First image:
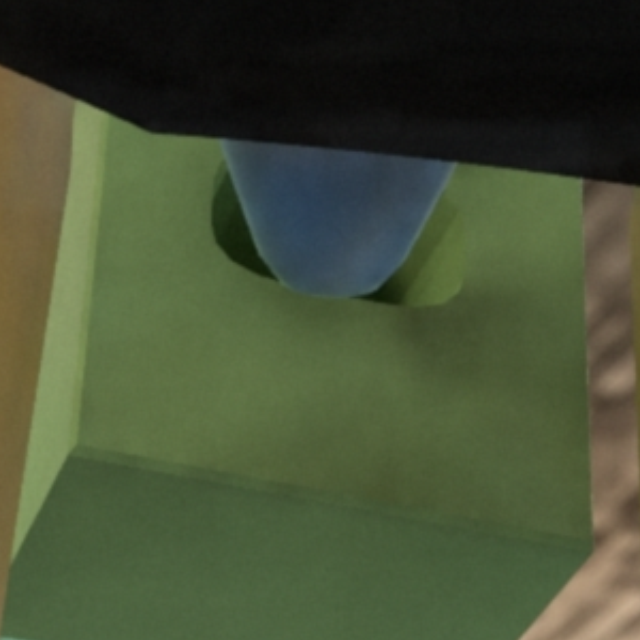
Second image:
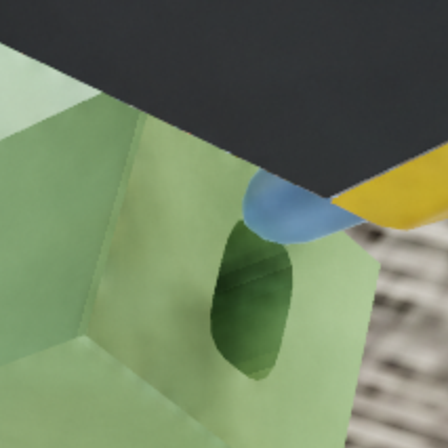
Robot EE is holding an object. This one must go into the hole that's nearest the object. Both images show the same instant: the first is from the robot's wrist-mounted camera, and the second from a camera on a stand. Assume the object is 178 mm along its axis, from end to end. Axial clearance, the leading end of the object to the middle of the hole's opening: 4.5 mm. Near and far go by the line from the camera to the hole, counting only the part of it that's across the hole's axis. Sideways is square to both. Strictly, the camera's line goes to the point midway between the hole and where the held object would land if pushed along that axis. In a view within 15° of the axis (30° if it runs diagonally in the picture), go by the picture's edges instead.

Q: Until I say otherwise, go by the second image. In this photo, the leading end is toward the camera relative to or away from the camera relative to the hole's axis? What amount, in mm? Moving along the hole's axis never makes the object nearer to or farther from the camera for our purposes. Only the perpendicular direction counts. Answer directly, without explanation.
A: 2.8 mm toward

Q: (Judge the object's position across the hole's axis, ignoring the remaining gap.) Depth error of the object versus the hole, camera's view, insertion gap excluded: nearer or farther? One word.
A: nearer

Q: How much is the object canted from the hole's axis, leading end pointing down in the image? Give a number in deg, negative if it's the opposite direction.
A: +8.1

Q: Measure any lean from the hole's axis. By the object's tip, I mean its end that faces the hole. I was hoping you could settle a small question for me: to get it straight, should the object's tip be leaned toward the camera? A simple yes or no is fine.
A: No

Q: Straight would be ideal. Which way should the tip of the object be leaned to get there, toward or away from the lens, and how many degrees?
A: Away from the lens, 13.1°

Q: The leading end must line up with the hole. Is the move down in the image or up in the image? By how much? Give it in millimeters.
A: 5.8 mm down

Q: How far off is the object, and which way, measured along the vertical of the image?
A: 5.8 mm toward the top

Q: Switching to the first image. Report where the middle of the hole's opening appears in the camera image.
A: (339, 226)

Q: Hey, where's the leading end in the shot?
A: (328, 277)

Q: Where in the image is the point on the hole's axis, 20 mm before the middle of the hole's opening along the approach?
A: (470, 5)

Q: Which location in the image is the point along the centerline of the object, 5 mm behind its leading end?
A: (333, 217)

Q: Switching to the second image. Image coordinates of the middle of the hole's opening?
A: (252, 298)

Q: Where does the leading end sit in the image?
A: (248, 222)

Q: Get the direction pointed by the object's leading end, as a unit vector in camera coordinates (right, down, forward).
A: [-0.77, 0.44, 0.47]

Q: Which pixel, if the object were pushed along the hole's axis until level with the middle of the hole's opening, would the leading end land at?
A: (207, 238)

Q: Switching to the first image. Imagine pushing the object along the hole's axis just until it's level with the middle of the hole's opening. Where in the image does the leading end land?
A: (301, 322)
